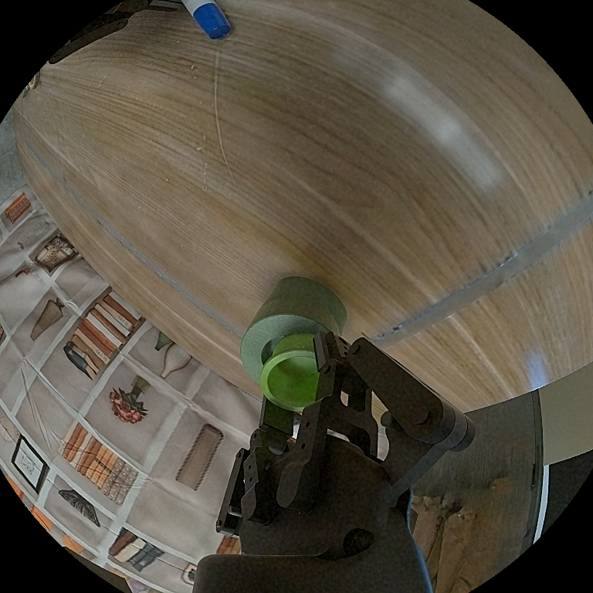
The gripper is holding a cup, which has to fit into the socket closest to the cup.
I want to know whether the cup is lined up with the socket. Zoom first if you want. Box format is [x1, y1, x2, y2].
[210, 290, 350, 430]
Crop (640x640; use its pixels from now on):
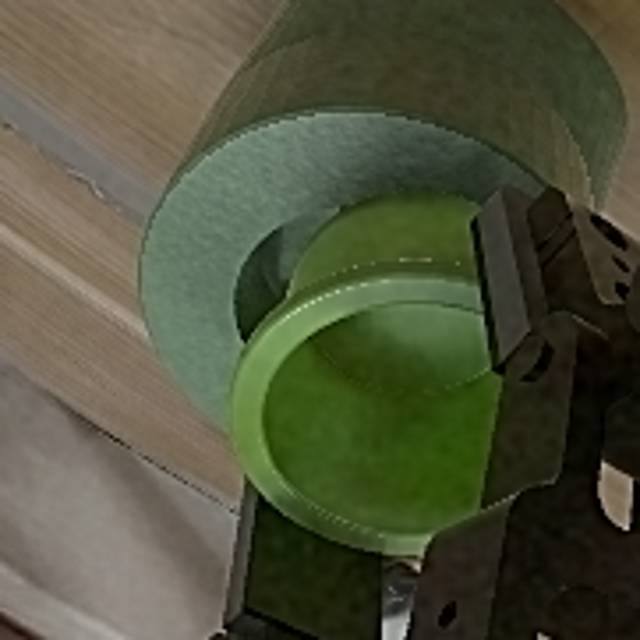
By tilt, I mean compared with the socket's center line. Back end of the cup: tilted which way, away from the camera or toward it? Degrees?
Toward the camera, 4°
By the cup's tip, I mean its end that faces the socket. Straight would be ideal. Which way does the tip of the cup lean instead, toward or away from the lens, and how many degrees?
Away from the lens, 4°
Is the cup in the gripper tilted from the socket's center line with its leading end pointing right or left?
Left
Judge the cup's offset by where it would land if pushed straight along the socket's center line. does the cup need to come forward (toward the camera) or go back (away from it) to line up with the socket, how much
back, 10.6 mm
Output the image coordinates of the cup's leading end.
(414, 295)
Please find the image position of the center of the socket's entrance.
(366, 320)
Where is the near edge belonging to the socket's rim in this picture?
(383, 208)
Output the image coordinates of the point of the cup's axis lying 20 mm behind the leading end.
(414, 367)
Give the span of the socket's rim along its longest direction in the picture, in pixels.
269
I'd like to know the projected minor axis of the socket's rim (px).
210
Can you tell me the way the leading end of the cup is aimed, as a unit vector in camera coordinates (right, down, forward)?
[0.01, -0.32, 0.95]
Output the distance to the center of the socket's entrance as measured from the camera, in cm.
19.0 cm
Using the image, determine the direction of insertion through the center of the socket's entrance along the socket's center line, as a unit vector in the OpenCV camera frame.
[0.09, -0.37, 0.92]
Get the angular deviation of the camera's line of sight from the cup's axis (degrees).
33
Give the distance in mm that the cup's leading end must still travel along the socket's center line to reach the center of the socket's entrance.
4.8 mm
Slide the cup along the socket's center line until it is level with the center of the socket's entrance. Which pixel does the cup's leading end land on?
(416, 279)
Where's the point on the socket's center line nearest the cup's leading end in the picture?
(362, 337)
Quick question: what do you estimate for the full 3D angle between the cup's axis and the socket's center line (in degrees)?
6
